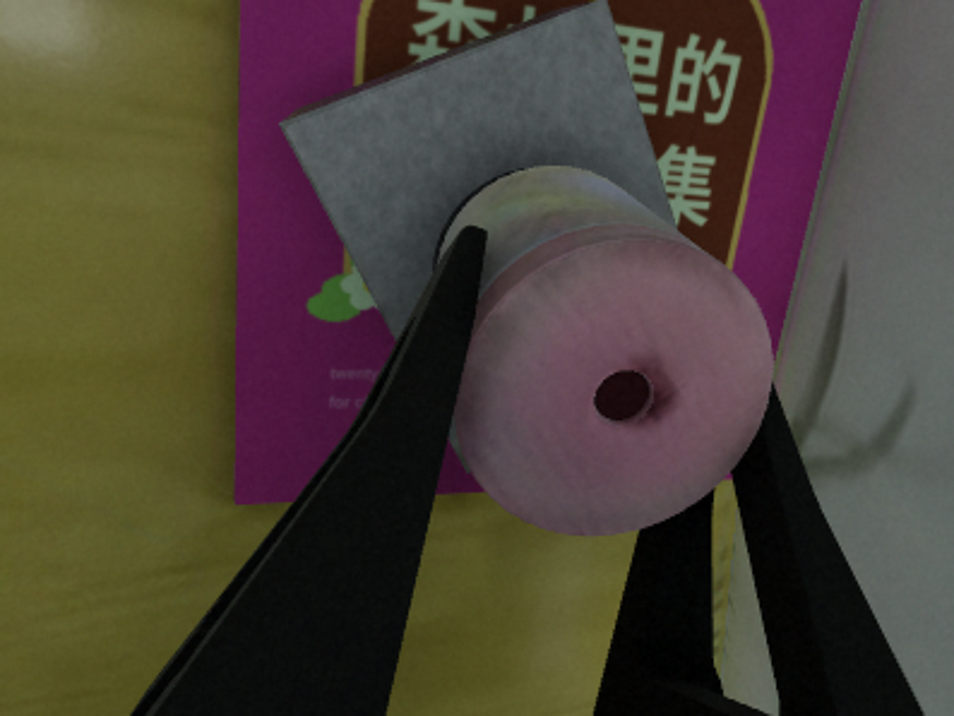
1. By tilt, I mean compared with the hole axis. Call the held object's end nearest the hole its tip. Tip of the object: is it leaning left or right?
Right.
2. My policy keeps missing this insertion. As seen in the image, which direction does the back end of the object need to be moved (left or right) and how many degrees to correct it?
Right, 4 degrees
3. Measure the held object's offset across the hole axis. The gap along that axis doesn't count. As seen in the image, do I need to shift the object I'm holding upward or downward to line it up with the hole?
downward
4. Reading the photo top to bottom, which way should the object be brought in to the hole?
Toward the bottom
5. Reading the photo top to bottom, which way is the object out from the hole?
Toward the top
